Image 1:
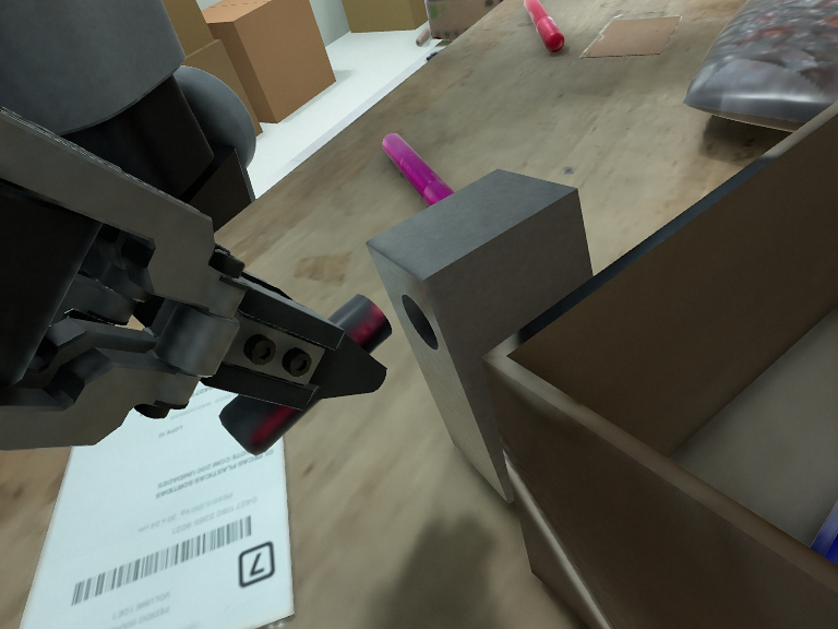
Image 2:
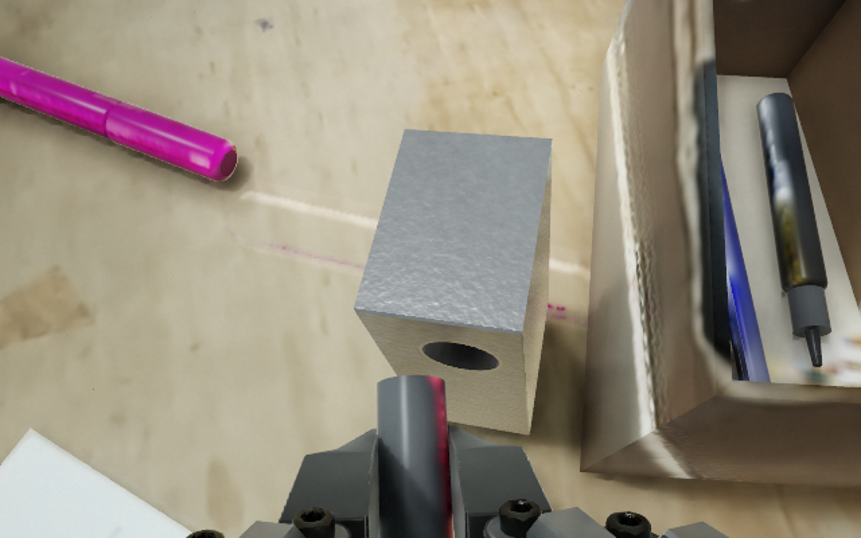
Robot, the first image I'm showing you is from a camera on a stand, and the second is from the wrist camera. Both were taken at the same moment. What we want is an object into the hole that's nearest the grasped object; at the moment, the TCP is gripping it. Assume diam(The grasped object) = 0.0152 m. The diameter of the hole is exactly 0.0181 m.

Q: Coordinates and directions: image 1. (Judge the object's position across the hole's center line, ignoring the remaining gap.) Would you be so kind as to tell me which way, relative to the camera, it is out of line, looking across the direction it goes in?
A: Away from the camera

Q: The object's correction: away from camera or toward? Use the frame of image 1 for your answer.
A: Toward the camera.

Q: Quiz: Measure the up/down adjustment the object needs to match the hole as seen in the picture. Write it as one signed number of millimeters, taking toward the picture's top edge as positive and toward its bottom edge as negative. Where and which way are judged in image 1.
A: -9 mm

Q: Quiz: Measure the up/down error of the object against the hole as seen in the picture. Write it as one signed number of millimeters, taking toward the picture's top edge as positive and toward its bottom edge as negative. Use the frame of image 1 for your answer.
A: +9 mm

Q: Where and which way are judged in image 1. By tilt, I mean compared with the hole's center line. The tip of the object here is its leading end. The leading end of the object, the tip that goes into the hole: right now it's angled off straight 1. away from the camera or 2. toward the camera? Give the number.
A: 1

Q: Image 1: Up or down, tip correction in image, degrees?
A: Down 11°

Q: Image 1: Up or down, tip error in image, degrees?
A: Up 11°

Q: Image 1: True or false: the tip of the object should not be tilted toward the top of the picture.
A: True
